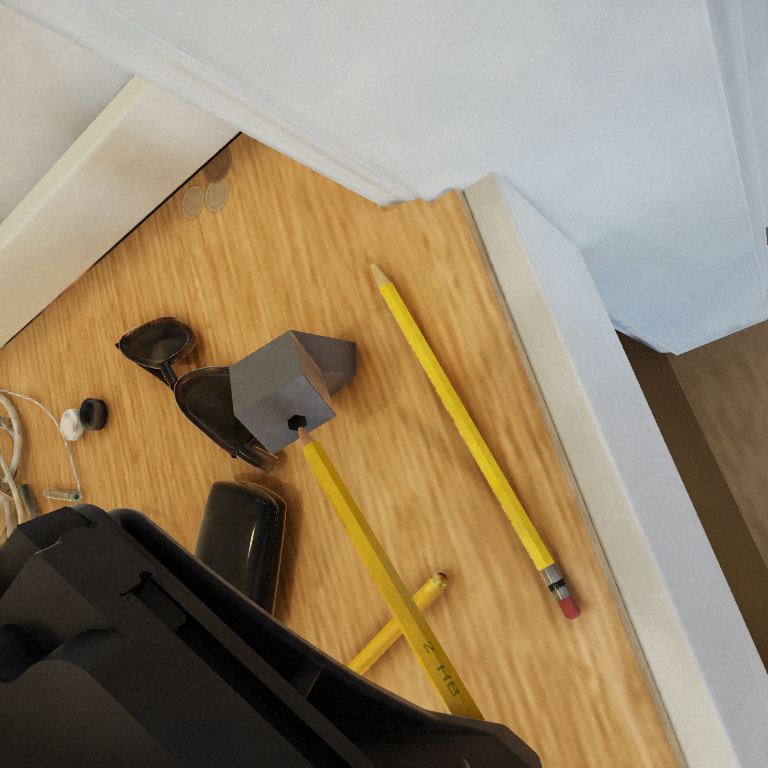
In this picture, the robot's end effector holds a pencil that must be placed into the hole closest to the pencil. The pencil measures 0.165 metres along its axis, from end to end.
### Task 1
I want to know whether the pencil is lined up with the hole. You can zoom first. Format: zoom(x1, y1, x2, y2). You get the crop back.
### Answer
zoom(260, 380, 360, 480)
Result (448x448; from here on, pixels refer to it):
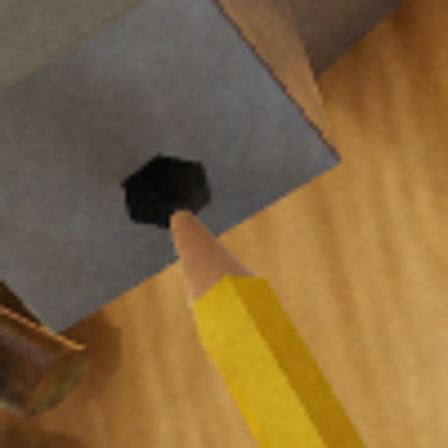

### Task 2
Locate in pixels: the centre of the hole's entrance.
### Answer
[167, 192]

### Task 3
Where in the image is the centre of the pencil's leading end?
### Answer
[174, 206]

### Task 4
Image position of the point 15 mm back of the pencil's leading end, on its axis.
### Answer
[234, 311]

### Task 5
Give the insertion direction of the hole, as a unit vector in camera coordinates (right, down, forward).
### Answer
[-0.26, -0.54, 0.80]

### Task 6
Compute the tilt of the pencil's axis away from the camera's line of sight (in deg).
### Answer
43

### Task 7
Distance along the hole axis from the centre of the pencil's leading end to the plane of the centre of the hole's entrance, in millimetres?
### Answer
2 mm

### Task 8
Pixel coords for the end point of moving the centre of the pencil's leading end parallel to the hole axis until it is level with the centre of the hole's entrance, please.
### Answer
[170, 192]

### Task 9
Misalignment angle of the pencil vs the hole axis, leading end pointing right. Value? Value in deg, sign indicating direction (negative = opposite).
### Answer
-11

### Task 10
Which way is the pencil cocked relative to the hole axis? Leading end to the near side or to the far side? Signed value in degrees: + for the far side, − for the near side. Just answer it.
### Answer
-4

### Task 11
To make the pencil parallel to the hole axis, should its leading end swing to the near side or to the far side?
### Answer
far side

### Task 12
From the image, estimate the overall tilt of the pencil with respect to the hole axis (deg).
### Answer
12
